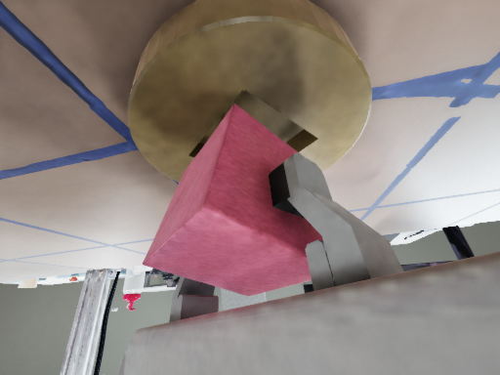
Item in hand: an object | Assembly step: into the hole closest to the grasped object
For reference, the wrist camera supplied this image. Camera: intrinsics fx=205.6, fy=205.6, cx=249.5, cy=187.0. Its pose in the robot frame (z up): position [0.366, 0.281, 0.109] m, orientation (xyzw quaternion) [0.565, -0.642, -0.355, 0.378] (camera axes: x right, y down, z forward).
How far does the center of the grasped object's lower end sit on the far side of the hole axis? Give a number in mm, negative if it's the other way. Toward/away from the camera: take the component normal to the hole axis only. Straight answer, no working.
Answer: -4

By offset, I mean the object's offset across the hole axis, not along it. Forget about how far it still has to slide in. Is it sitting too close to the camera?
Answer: Yes

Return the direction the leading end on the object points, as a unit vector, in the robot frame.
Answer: [-0.26, -0.14, -0.96]

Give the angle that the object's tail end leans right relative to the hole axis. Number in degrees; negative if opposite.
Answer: -8

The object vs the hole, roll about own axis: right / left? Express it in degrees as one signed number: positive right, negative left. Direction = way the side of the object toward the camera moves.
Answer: -1

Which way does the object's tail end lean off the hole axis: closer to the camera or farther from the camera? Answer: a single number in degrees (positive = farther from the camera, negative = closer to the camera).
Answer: -15

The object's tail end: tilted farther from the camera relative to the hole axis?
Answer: no

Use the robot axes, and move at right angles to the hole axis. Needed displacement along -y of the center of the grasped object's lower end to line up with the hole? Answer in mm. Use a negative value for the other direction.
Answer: +4

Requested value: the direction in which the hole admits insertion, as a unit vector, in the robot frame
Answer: [0.00, 0.00, -1.00]

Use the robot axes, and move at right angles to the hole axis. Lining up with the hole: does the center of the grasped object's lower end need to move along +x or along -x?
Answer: -x
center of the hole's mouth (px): (252, 147)
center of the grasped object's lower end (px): (247, 170)
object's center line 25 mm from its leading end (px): (243, 203)
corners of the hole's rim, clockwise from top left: (243, 88), (319, 138), (257, 179), (187, 156)
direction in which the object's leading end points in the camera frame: [0.08, -0.74, 0.67]
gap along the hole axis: 19 mm
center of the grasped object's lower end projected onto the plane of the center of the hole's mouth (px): (245, 144)
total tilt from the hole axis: 17°
